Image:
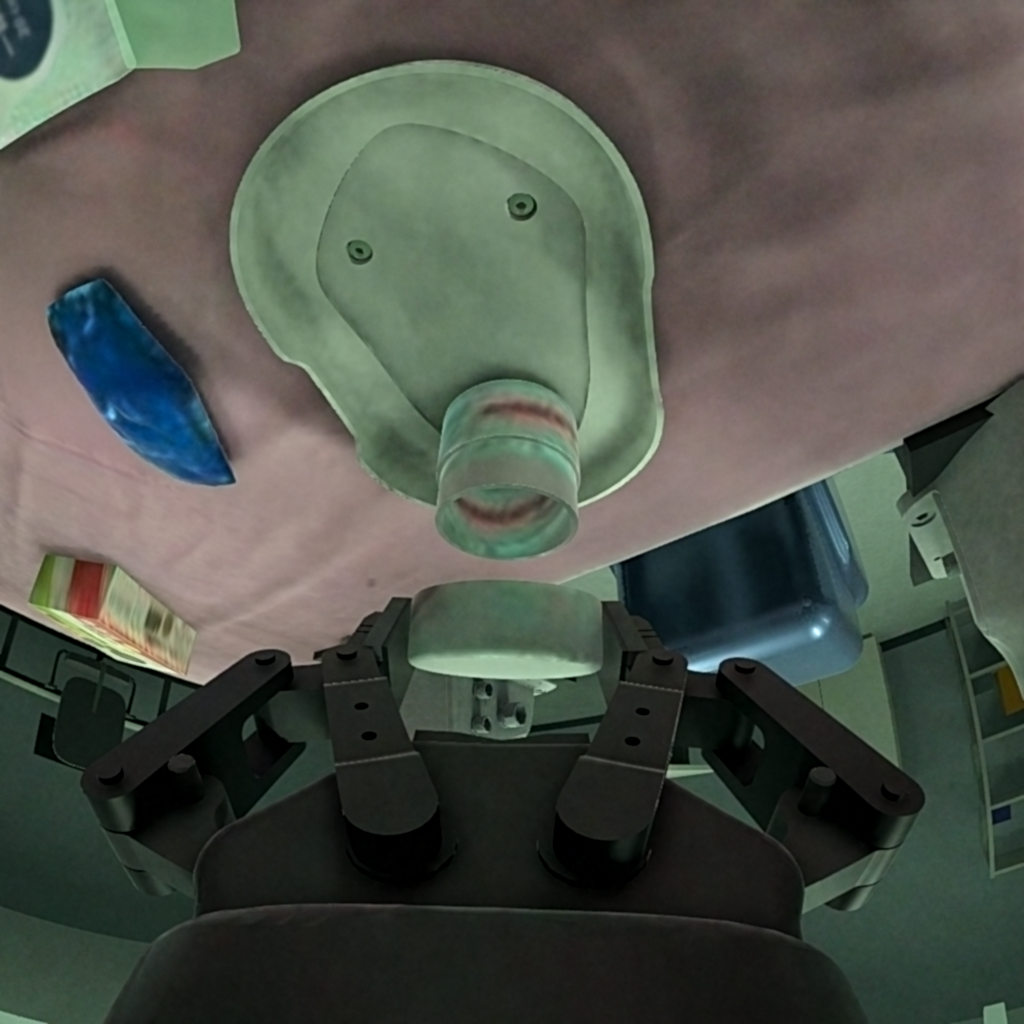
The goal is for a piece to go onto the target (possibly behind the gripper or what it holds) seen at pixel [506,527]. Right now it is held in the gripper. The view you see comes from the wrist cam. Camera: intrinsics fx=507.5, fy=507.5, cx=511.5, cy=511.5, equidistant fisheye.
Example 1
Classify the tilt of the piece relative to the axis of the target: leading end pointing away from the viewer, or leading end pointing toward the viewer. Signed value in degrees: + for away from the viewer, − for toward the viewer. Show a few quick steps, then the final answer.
If it were straight, the piece would be seen about 68° from end-on
It's seen about 76° from end-on
Its tail end leans 76 - 68 = 8° away from the viewer, so its leading end points toward the viewer
Final answer: -8

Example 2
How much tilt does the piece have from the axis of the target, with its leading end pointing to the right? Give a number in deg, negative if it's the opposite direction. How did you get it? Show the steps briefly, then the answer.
Leading end at (506, 605)
10 mm back along its center line: (505, 639)
If it were straight, that would be at (506, 637)
The difference has a component of 0.1 px to the left
At about 3.48 px/mm, that's 0.1 / 3.48 = 0.0 mm
Its tail end leans asin(0.0 / 10) = 0° that way
Final answer: 0
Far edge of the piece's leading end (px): (506, 624)
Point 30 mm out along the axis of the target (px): (504, 616)
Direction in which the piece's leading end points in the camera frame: [0.03, -0.91, 0.41]
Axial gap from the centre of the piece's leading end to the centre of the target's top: 25.9 mm
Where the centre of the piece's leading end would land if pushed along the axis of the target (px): (508, 530)
